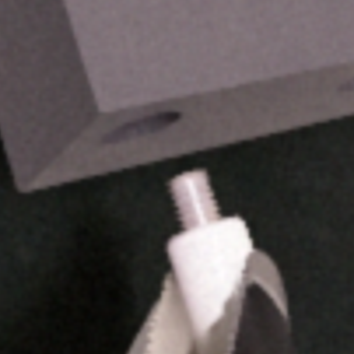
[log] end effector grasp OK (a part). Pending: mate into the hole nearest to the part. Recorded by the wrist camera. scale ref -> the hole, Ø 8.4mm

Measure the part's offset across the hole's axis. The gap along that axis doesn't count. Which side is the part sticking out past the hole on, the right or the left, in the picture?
right

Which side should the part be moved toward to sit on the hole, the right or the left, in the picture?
left

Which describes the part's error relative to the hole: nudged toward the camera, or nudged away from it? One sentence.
It's nudged toward the camera.
